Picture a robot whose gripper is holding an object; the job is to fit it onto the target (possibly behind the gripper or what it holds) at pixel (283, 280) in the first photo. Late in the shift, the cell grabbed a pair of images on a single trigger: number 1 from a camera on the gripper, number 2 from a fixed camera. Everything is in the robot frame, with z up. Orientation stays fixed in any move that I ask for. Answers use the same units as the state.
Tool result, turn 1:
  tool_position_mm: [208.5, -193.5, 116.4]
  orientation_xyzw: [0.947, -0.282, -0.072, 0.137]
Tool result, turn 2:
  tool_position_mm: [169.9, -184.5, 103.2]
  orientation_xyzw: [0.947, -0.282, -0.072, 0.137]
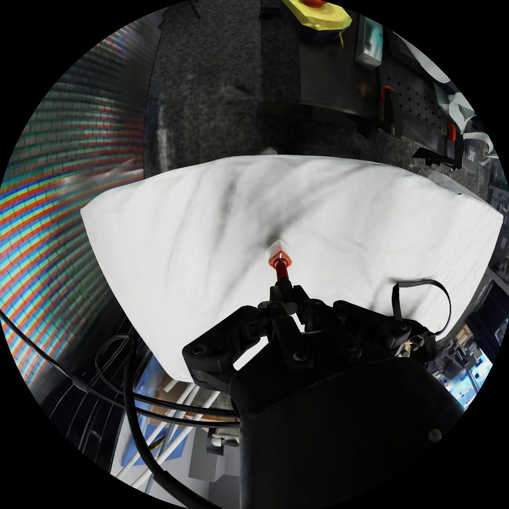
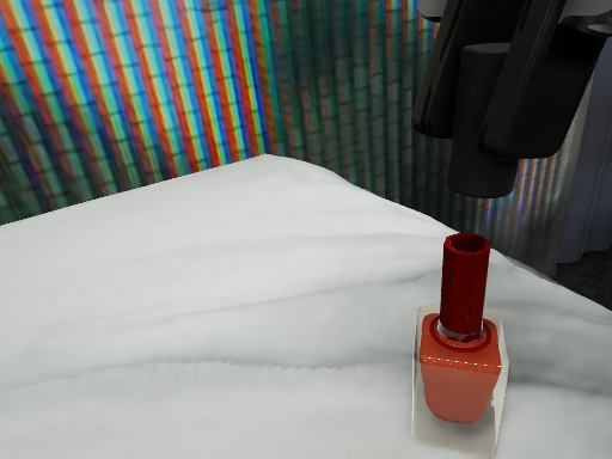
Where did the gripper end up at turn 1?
[208.5, -193.5, 116.4]

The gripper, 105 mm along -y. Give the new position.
[169.9, -289.5, 103.2]
